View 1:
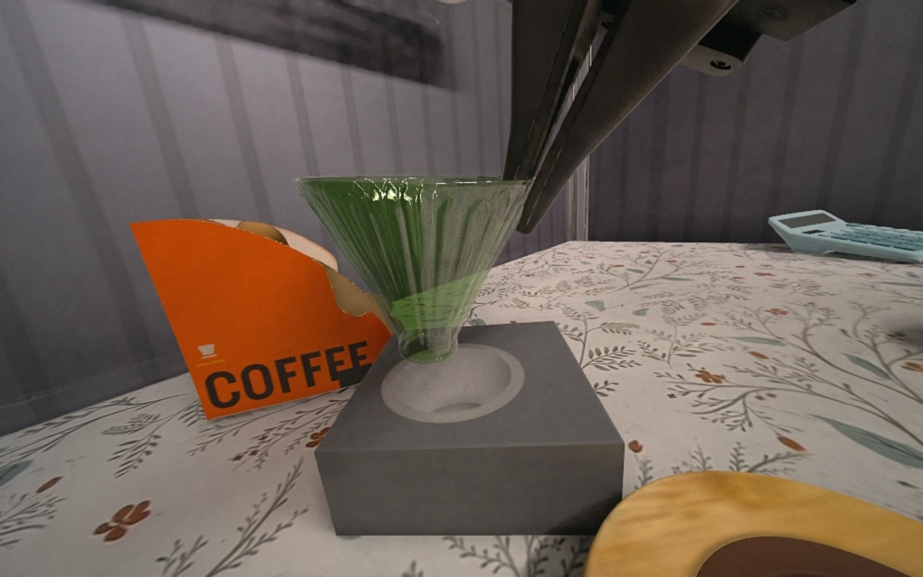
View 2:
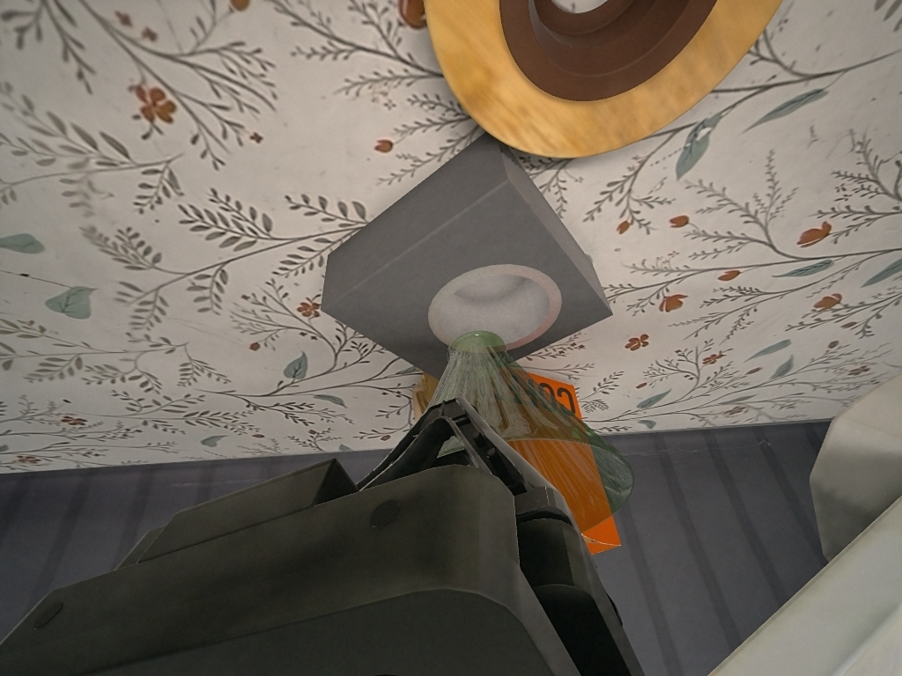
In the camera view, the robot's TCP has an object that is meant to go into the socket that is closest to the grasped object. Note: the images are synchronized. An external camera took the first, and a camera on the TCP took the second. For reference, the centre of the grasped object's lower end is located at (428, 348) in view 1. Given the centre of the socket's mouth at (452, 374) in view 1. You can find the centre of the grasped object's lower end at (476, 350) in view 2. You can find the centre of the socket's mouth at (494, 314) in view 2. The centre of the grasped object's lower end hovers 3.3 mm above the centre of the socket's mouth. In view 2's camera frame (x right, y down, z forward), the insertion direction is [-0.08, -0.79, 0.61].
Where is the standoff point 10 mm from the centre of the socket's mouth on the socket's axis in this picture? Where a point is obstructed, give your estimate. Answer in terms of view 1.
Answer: (450, 354)

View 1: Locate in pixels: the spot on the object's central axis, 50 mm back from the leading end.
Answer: (424, 251)

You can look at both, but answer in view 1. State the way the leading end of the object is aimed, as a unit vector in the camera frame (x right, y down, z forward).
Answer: [0.00, 0.93, 0.36]

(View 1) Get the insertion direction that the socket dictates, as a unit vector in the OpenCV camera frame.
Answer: [0.10, 0.96, 0.27]

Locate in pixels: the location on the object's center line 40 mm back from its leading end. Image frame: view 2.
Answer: (487, 416)

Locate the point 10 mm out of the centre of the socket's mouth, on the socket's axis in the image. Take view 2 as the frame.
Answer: (497, 330)

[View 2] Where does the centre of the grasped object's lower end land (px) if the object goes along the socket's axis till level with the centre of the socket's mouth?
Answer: (475, 345)

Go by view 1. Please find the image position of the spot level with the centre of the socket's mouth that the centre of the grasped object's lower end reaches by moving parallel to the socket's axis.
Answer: (429, 354)

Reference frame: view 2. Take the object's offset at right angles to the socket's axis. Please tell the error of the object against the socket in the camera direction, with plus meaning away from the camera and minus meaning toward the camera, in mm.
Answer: +22 mm

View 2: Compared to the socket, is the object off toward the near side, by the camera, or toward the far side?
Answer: Toward the far side, 22 mm.

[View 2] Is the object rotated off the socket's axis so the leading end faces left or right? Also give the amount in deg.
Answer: Left, 1 degree

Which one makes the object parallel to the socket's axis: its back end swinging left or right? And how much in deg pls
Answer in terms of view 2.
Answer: Left, 1 degree

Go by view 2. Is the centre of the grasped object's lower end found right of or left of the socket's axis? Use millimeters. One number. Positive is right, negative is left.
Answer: -12

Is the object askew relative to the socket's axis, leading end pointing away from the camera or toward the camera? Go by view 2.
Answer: Away

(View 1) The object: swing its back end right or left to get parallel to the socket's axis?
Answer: Left

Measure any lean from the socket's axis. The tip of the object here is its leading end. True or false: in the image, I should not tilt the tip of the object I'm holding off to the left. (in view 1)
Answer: True

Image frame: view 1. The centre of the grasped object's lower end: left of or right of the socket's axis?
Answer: Left

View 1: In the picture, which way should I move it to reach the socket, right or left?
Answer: right
